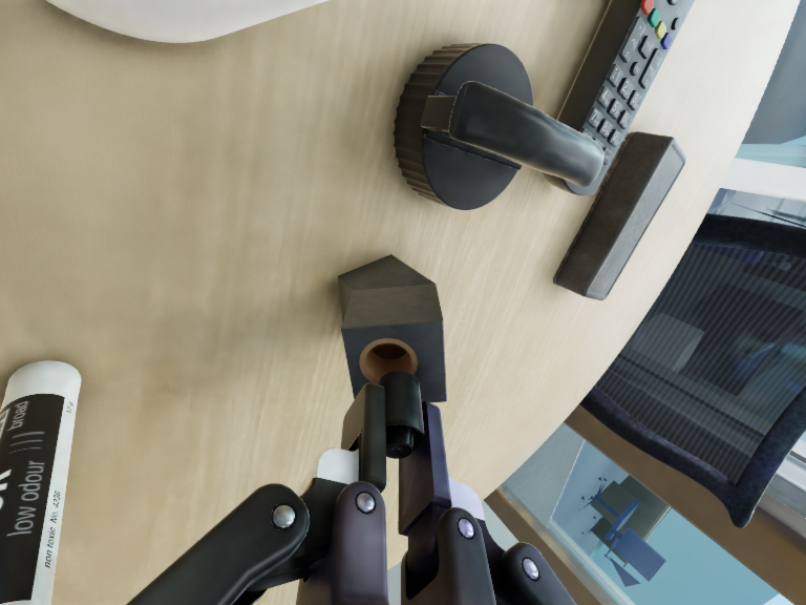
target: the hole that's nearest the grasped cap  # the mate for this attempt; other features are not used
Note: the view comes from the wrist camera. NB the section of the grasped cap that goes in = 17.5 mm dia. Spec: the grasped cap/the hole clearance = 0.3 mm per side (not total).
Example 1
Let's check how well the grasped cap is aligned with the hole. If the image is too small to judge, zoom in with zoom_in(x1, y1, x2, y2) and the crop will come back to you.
zoom_in(300, 310, 490, 500)
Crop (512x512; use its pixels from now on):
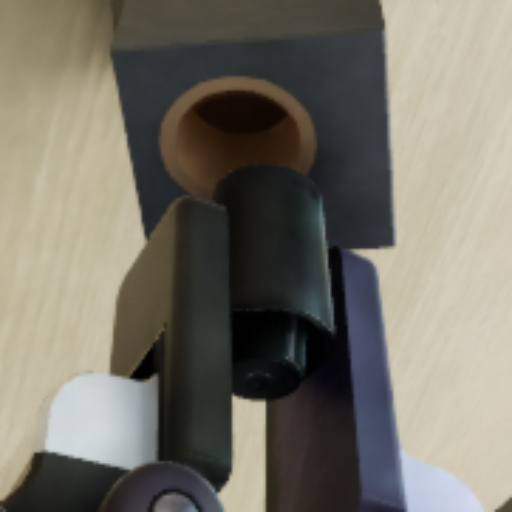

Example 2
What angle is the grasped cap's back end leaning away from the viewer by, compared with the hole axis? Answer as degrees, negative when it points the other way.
13

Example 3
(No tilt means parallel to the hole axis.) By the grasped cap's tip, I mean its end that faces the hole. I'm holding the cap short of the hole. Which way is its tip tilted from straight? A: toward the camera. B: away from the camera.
A
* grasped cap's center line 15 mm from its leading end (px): (262, 292)

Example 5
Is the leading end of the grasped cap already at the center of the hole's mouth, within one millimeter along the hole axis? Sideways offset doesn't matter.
no

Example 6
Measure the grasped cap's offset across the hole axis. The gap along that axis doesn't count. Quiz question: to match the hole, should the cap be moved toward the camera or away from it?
Toward it

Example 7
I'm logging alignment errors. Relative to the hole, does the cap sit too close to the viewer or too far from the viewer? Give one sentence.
It sits too far from the viewer.
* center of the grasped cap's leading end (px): (266, 199)
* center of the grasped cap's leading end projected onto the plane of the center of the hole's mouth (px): (266, 175)

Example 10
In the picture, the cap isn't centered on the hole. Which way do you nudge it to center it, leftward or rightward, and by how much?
Leftward, 4.4 mm

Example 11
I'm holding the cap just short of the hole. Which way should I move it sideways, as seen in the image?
Left.
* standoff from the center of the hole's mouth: 5.5 mm
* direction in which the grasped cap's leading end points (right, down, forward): [0.02, -0.61, 0.79]
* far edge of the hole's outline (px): (235, 196)
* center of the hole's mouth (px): (237, 144)
